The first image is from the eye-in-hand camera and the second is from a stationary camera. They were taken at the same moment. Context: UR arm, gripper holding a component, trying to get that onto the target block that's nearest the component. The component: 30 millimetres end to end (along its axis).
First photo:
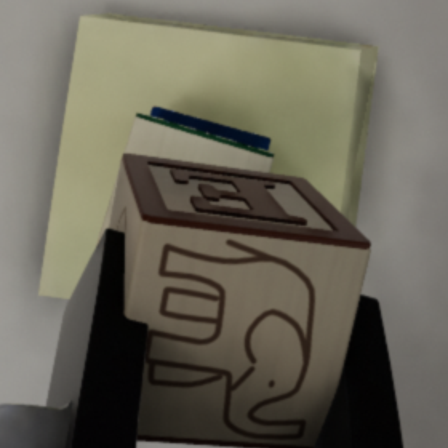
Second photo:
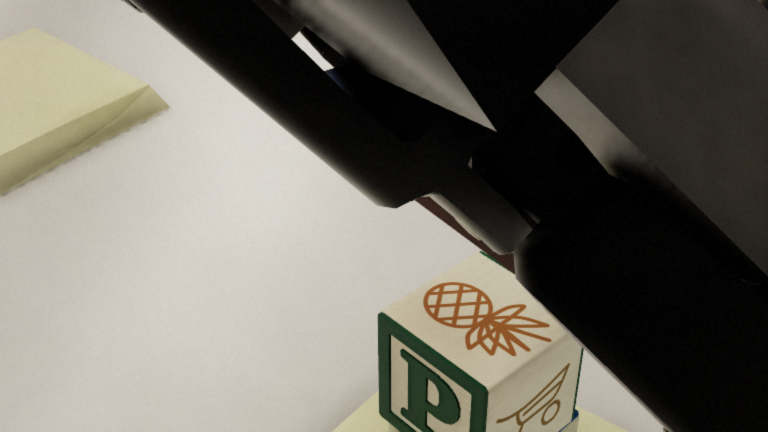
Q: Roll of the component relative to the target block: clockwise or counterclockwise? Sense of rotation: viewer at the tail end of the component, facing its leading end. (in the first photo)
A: counterclockwise
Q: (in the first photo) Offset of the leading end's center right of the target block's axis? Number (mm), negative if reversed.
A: 4.8
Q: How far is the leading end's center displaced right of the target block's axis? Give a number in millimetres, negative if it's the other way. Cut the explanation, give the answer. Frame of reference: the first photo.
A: 4.8
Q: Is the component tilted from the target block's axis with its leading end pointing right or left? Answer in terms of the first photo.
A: left
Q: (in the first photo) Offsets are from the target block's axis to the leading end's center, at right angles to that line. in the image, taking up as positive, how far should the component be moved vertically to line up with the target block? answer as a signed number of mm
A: +5.1 mm
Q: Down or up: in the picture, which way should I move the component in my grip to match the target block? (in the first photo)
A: up
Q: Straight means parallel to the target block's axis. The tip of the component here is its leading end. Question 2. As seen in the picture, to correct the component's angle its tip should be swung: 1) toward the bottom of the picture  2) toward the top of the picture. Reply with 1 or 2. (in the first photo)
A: 1
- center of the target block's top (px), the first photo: (184, 203)
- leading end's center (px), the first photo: (198, 254)
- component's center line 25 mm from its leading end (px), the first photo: (231, 325)
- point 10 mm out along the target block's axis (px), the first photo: (180, 207)
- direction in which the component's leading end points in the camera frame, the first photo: [-0.18, -0.23, 0.96]
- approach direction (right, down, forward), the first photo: [0.04, 0.01, 1.00]
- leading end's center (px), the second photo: (505, 176)
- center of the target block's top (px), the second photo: (482, 314)
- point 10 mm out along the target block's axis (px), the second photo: (485, 274)
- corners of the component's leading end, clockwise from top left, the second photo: (383, 177), (490, 85), (625, 175), (522, 281)
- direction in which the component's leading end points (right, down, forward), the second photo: [-0.06, 0.58, 0.82]
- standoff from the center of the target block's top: 37.4 mm
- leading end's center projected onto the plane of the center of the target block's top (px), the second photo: (493, 338)
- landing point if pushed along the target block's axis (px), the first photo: (207, 228)
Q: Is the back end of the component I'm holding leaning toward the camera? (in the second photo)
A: Yes.
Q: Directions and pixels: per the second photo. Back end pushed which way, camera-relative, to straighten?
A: Away from the camera.
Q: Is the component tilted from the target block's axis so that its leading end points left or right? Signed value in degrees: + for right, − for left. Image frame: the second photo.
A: -6
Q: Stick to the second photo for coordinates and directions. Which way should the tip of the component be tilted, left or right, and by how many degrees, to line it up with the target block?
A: Right, 6 degrees
